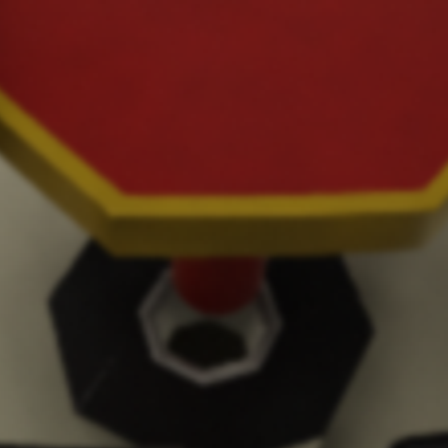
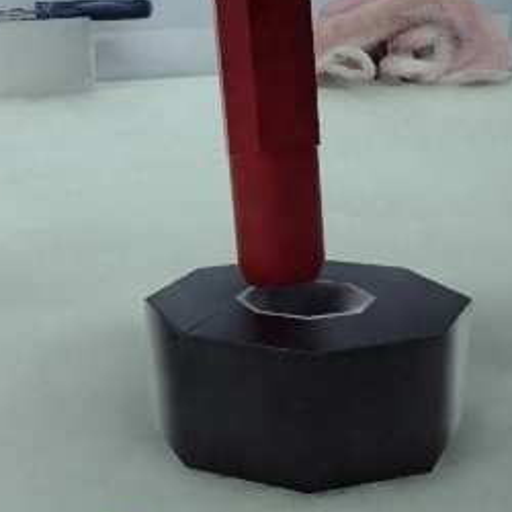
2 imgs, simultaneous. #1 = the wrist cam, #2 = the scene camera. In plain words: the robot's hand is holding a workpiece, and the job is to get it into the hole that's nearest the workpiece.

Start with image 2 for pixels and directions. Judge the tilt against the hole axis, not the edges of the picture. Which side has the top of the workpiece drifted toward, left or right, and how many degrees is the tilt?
Left, 6°
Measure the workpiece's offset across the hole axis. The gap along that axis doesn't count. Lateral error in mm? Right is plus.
-3 mm
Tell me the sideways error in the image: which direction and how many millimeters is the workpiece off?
Left, 3 mm
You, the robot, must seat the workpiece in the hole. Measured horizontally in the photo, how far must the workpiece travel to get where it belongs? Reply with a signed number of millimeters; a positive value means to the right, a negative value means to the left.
+3 mm
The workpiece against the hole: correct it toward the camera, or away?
toward the camera
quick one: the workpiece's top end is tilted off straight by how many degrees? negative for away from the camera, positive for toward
-5°
